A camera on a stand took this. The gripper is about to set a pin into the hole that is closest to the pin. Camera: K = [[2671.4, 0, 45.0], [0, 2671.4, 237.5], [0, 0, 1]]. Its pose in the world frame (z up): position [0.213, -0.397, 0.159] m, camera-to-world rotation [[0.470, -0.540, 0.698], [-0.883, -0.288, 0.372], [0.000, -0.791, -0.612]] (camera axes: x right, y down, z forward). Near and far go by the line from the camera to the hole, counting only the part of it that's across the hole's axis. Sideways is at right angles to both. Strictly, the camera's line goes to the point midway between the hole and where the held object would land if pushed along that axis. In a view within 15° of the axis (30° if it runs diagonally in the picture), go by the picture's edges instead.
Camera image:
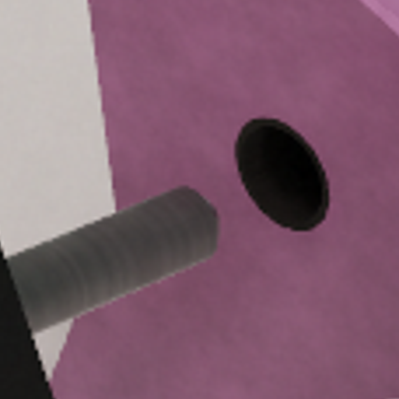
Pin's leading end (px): (208, 216)
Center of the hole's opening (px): (281, 174)
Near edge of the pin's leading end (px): (228, 204)
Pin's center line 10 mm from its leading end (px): (88, 267)
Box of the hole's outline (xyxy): [241, 125, 322, 222]
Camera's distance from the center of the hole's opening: 17.7 cm
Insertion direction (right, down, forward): [0.72, -0.43, 0.55]
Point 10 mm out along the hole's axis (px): (177, 239)
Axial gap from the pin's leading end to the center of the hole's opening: 8.3 mm
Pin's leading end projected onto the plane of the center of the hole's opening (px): (294, 163)
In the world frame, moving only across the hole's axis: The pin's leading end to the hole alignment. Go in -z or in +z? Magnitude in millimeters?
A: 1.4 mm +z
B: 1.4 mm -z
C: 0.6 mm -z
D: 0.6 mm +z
B
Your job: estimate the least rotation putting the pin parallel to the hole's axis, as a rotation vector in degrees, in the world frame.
[-2, -5, 5]
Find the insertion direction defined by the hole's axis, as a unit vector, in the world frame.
[0.95, -0.30, 0.00]
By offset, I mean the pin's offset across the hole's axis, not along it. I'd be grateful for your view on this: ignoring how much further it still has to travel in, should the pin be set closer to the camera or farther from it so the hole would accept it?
farther
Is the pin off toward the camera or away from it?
toward
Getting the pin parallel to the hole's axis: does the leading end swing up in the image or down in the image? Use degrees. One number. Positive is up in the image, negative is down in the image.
7
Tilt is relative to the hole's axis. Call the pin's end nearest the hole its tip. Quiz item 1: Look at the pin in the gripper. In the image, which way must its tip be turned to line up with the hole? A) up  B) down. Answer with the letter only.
A
